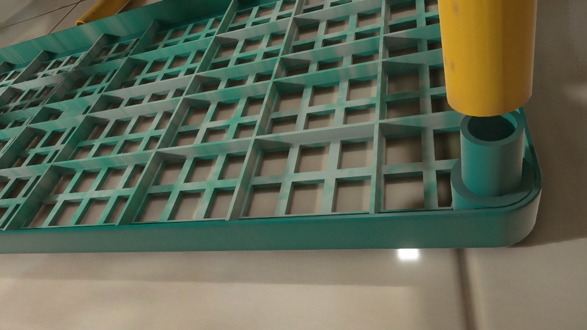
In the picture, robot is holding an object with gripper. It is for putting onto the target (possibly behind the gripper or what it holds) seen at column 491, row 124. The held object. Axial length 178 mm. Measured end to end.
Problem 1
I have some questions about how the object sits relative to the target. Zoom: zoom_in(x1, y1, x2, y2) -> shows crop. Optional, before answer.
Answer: zoom_in(357, 0, 587, 230)
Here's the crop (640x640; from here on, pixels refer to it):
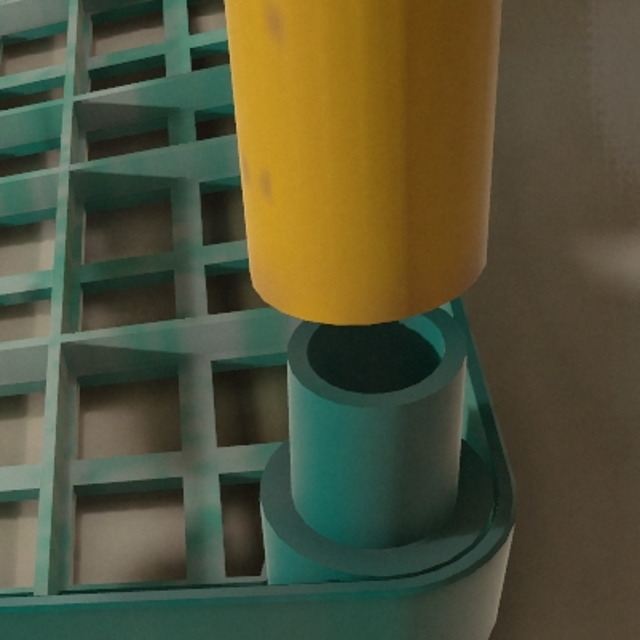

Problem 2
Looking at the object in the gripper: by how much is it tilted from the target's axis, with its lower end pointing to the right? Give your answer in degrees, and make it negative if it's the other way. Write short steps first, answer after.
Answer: Lower end at (363, 260)
20 mm back along its center line: (359, 54)
If it were straight, that would be at (364, 69)
The difference has a component of 5.5 px to the left
At about 13.94 px/mm, that's 5.5 / 13.94 = 0.4 mm
Its upper end leans asin(0.4 / 20) = 1° that way, so its lower end points to the right
=> 1

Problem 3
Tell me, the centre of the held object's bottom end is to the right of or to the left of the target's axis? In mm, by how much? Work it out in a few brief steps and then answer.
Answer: Lower end at (363, 260), target at (374, 348)
Gap along the axis ≈ 9.4 mm
Pushed straight on, it lands at (363, 333)
Its miss has a component of 11.4 px to the left
Scale that way ≈ 11.45 px/mm
Offset = 11.4 / 11.45 = 1.0 mm
=> left, 1.0 mm

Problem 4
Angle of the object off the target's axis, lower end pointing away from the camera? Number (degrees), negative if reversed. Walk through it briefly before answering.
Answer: If it were straight, the object would be seen about 49° from end-on
It's seen about 56° from end-on
Its upper end leans 56 - 49 = 7° further from the camera, so its lower end points nearer to the camera
=> -7

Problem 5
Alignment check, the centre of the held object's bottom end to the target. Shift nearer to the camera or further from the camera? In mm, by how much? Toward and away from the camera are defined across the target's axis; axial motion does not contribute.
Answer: nearer, 2.1 mm

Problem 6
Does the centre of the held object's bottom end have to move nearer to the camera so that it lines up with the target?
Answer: yes

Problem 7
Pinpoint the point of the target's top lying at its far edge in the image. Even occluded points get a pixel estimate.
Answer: (374, 292)

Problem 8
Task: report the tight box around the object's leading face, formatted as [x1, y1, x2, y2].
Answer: [250, 202, 486, 324]

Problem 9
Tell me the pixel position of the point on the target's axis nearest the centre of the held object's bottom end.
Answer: (375, 275)

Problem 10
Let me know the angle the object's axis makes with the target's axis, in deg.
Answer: 7°
